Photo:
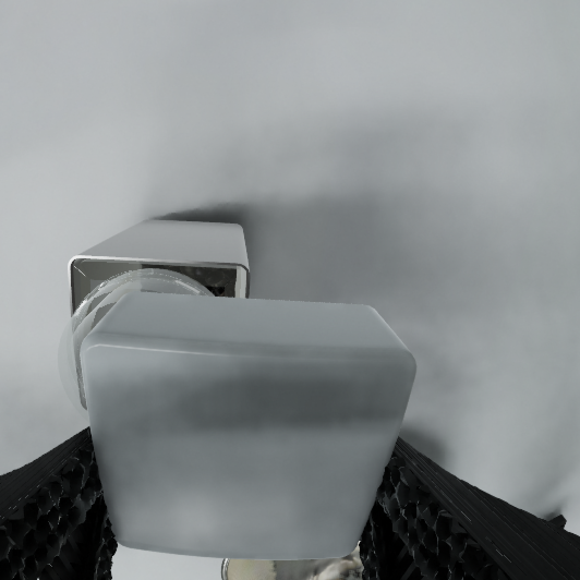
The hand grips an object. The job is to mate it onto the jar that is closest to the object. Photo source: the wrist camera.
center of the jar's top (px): (142, 377)
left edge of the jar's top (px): (57, 356)
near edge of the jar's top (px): (155, 290)
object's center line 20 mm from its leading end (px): (241, 466)
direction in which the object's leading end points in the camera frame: [0.01, -0.28, 0.96]
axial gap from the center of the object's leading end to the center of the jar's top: 14 mm
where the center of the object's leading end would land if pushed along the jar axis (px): (241, 383)
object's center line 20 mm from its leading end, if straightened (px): (244, 465)

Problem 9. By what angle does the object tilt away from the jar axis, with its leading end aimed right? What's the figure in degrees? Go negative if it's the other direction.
1

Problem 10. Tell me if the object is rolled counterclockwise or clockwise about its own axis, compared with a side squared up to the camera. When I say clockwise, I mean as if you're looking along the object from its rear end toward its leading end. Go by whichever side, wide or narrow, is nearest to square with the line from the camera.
clockwise

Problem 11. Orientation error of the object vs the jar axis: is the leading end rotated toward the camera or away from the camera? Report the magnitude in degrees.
toward, 1°
